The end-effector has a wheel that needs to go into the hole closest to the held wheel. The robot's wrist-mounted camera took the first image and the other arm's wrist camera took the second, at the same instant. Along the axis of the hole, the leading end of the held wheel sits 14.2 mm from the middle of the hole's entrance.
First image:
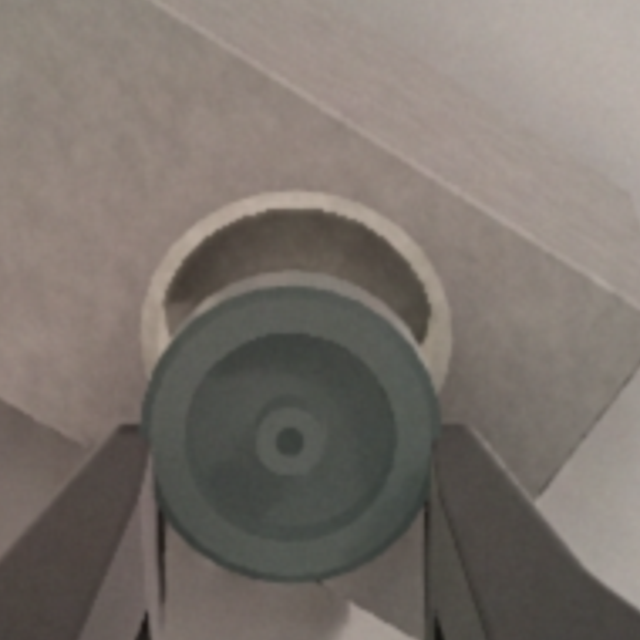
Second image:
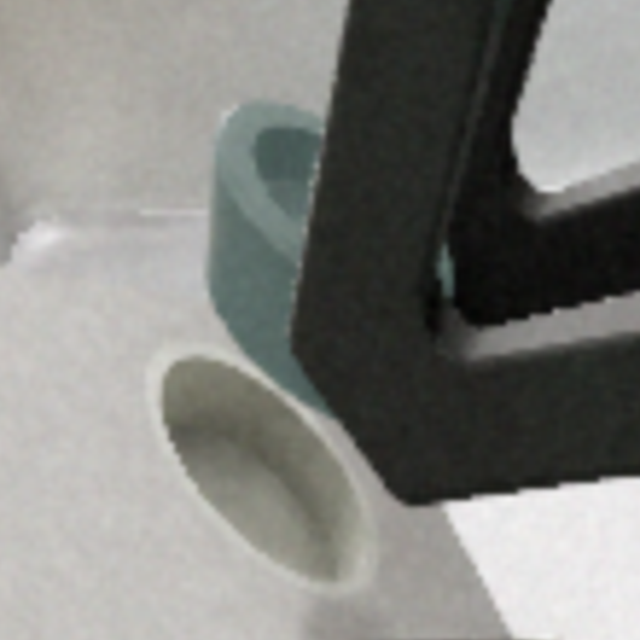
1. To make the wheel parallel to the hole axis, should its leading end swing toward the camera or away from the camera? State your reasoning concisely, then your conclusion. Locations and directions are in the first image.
Leading end at [292, 412]
10 mm back along its center line: [290, 436]
If it were straight, that would be at [290, 470]
The difference has a component of 32.6 px toward the camera
At about 12.92 px/mm, that's 32.6 / 12.92 = 2.5 mm
Its back end leans asin(2.5 / 10) = 14° that way, so its leading end points away from the camera
=> Toward

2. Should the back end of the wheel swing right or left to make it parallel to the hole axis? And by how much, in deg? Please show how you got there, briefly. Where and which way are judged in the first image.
Leading end at [292, 412]
10 mm back along its center line: [290, 436]
If it were straight, that would be at [290, 470]
The difference has a component of 1.4 px left
At about 14.28 px/mm, that's 1.4 / 14.28 = 0.1 mm
Its back end leans asin(0.1 / 10) = 1° that way, so its leading end points right
=> Right, 1°
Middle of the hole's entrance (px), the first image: [295, 339]
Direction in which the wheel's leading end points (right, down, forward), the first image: [0.02, -0.20, 0.98]
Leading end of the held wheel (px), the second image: [321, 342]
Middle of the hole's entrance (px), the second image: [269, 472]
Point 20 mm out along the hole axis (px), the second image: [345, 284]
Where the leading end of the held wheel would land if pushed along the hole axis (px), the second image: [269, 471]
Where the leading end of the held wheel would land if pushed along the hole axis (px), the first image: [296, 338]
